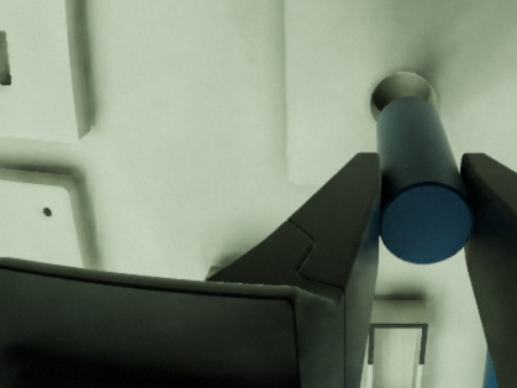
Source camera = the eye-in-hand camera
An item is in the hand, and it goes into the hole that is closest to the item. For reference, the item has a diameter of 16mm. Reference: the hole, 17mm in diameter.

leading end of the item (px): (408, 127)
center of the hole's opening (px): (403, 103)
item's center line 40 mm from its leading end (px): (422, 201)
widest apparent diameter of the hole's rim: 65 px
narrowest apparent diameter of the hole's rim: 62 px
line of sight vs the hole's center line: 17.8°
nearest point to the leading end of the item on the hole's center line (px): (406, 120)
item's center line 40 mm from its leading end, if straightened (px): (423, 201)
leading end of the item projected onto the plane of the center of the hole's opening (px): (405, 110)
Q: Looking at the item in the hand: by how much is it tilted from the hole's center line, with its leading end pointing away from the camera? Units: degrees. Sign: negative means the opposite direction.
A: 0.2
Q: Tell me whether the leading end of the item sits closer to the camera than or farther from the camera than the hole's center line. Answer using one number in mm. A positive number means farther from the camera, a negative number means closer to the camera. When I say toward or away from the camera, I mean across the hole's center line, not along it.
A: 2
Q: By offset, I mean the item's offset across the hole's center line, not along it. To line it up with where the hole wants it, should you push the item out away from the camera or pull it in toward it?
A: Pull in
